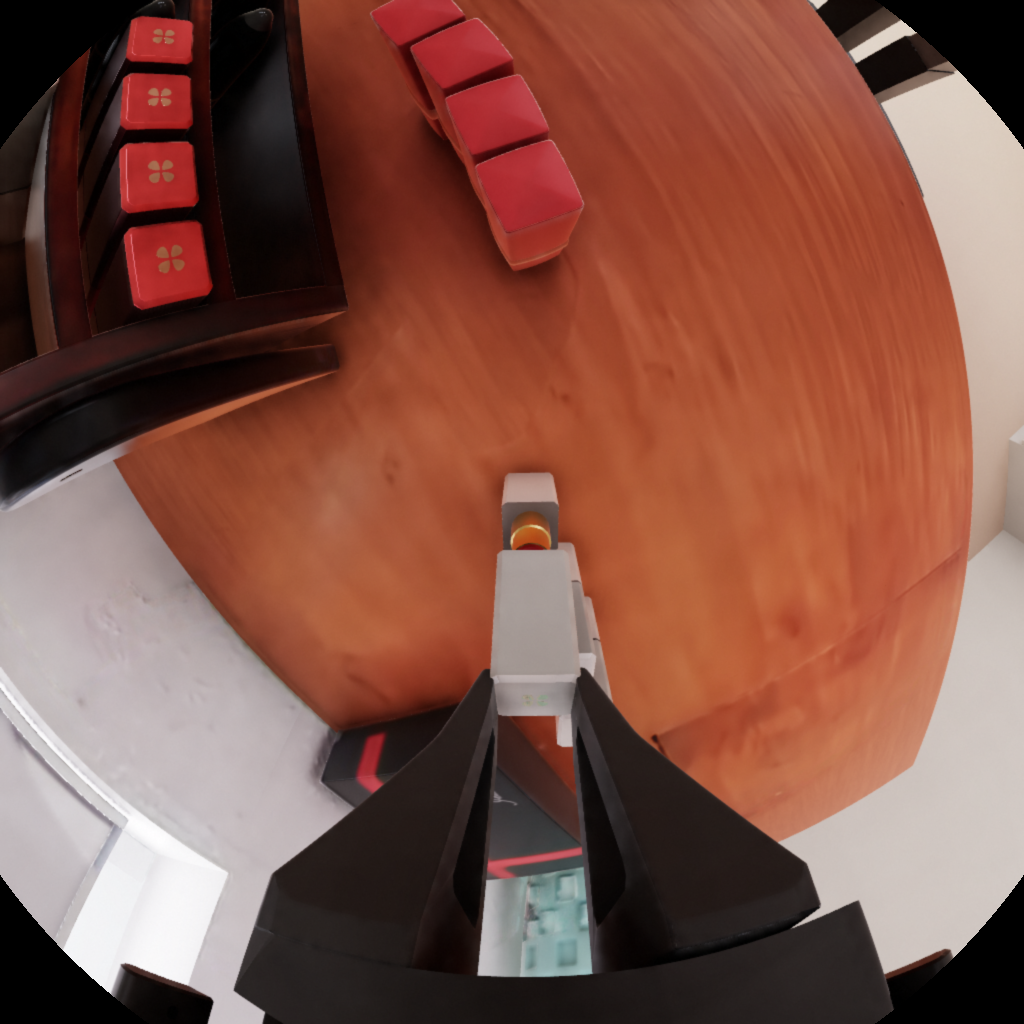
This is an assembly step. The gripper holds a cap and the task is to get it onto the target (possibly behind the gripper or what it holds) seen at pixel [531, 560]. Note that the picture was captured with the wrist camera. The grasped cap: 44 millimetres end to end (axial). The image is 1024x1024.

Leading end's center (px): [532, 574]
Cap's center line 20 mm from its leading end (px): [533, 625]
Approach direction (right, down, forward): [0.03, -0.41, 0.91]
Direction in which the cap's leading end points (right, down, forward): [0.02, -0.62, 0.79]
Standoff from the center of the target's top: 9.0 mm
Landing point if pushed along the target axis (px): [532, 560]

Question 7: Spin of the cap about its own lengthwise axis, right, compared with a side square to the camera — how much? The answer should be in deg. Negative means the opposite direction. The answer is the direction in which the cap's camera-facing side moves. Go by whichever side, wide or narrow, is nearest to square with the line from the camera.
+2

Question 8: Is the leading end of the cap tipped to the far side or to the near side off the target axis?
Near side

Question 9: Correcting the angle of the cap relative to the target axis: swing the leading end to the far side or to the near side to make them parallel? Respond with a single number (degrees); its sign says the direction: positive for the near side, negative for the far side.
-14

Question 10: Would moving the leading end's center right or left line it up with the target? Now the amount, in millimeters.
Left, 0.2 mm

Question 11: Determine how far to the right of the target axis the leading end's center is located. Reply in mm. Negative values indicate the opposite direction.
+0.2

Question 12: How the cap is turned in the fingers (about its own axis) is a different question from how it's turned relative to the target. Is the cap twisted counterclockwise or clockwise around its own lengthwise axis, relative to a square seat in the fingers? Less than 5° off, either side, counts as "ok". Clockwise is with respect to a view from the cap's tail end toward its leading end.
ok
